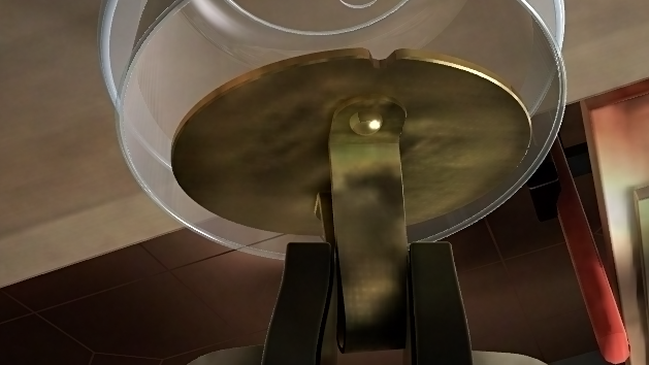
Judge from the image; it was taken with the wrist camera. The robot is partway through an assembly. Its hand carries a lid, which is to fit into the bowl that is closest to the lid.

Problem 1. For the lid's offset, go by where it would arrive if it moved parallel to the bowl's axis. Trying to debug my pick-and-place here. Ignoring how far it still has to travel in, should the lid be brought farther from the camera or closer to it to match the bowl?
Farther
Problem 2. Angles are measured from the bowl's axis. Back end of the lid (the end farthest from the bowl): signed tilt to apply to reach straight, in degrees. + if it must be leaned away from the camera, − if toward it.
-12°
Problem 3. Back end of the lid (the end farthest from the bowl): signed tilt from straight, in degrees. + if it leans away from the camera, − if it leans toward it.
12°
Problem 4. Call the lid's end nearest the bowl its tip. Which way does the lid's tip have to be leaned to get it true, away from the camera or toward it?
Away
